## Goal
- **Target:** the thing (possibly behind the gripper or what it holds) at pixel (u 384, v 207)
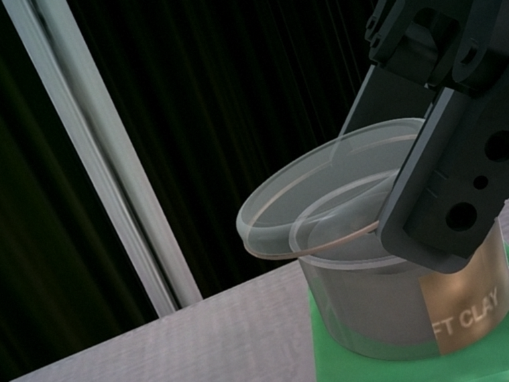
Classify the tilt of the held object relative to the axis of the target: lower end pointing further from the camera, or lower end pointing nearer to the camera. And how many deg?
Nearer, 1 degree

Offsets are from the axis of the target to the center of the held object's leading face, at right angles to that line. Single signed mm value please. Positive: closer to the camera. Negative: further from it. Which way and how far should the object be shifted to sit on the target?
-1.3

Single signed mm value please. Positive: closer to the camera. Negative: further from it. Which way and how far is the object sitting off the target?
1.3

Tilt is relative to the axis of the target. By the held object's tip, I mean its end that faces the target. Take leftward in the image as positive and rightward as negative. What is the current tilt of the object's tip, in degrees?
-8°
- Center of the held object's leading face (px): [341, 193]
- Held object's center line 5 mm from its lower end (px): [334, 178]
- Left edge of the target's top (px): [286, 236]
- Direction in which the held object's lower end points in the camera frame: [0.47, 0.84, 0.26]
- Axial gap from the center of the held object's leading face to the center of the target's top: 8.5 mm
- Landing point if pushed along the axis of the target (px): [350, 219]
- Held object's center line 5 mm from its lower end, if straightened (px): [336, 177]
